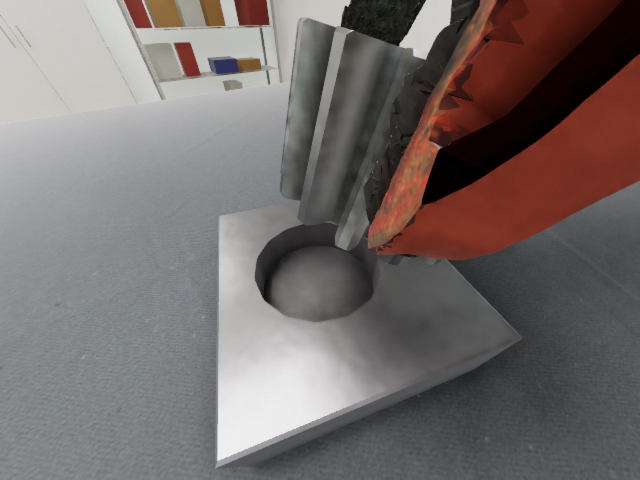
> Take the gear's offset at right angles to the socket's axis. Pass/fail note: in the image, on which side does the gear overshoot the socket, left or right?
Right

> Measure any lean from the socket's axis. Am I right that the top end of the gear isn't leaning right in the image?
No

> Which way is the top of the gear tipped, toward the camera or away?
away

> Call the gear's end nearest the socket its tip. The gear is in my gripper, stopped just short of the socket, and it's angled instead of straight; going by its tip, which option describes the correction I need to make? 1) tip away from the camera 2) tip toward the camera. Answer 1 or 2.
1

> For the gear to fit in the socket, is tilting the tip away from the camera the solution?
Yes

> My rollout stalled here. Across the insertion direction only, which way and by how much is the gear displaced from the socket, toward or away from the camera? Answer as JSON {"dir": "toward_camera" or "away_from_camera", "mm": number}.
{"dir": "toward_camera", "mm": 7.7}
